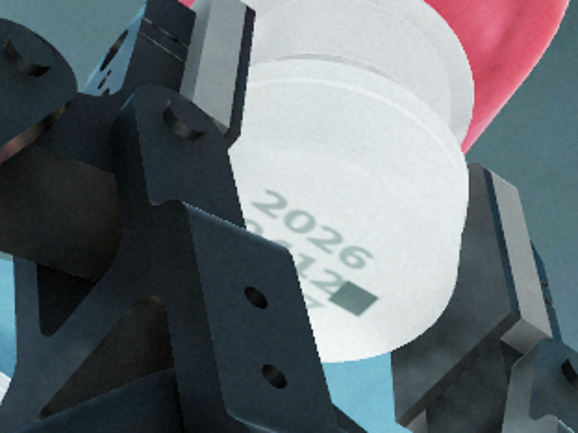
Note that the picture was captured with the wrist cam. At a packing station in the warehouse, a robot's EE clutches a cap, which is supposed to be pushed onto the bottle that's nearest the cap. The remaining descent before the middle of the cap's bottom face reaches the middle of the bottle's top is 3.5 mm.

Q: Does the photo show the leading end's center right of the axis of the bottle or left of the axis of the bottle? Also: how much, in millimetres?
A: Right, 0.3 mm

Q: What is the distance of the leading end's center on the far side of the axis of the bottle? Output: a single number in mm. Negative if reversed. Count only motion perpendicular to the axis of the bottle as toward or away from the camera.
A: 0.1

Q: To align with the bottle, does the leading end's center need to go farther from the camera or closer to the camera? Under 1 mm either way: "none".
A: none

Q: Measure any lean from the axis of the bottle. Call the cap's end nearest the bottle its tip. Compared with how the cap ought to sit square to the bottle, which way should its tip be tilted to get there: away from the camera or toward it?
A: Away from the camera

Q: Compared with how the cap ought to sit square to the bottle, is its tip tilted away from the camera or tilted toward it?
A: Toward it

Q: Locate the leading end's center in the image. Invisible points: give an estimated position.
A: x=319, y=175

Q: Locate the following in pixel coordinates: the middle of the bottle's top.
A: x=321, y=159

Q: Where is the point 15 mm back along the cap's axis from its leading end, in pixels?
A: x=302, y=254

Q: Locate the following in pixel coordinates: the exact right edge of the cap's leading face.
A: x=465, y=207

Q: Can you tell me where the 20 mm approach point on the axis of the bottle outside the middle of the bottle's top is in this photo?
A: x=301, y=249

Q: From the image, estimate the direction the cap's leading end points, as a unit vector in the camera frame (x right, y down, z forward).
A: [0.18, -0.64, 0.75]

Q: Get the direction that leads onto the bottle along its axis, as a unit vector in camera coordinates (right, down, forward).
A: [0.16, -0.55, 0.82]

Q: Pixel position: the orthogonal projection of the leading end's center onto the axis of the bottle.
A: x=317, y=174

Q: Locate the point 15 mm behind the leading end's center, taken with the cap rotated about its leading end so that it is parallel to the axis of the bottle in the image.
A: x=304, y=243

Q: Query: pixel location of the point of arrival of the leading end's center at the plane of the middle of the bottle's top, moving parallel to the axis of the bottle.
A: x=323, y=160

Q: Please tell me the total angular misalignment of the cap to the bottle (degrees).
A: 7°
